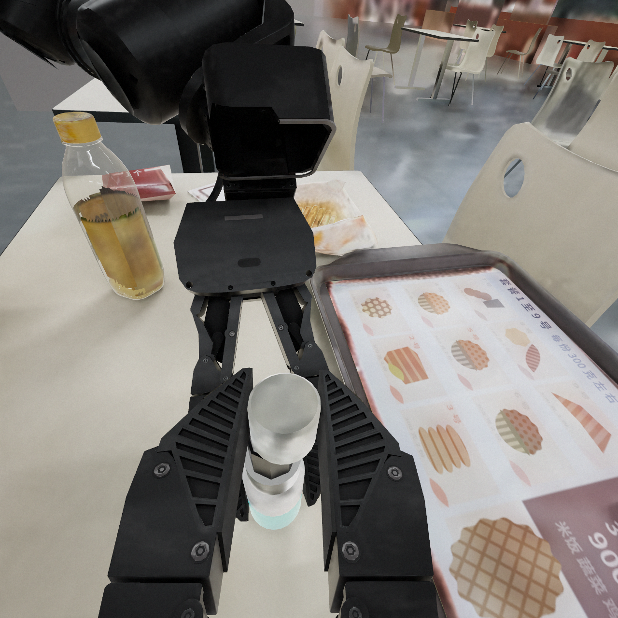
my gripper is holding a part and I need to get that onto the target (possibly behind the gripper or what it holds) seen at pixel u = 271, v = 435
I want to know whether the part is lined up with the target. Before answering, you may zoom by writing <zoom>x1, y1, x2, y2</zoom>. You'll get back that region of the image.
<zoom>210, 370, 340, 500</zoom>
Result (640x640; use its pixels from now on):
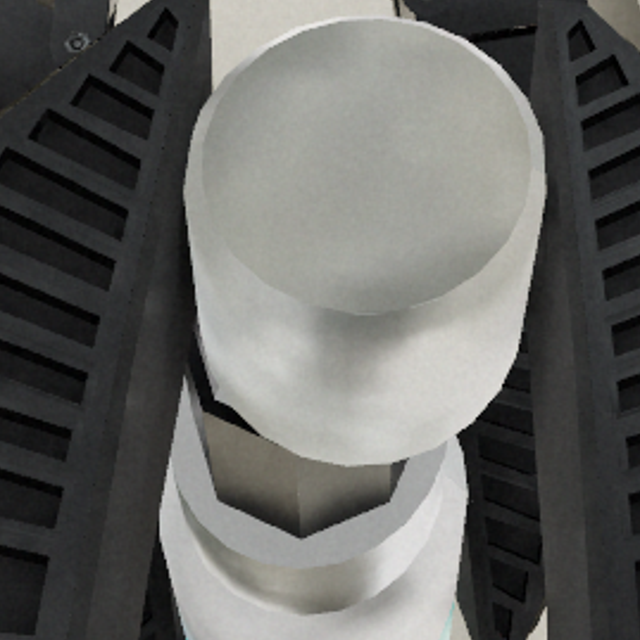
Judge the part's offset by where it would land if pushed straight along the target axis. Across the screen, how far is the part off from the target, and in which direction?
6 mm to the right
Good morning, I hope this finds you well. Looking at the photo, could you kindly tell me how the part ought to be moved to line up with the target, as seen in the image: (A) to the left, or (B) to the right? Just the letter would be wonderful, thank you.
A
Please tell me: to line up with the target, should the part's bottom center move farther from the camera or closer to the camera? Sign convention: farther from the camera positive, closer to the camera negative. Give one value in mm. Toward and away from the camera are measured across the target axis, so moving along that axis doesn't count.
2
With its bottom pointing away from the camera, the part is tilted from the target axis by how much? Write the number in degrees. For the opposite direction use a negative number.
-1
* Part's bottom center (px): (363, 299)
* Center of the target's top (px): (304, 320)
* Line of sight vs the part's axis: 26 degrees
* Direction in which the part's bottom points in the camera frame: [-0.07, 0.73, 0.68]
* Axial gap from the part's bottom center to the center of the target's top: 8 mm
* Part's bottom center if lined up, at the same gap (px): (302, 283)
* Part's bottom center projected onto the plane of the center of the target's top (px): (363, 336)
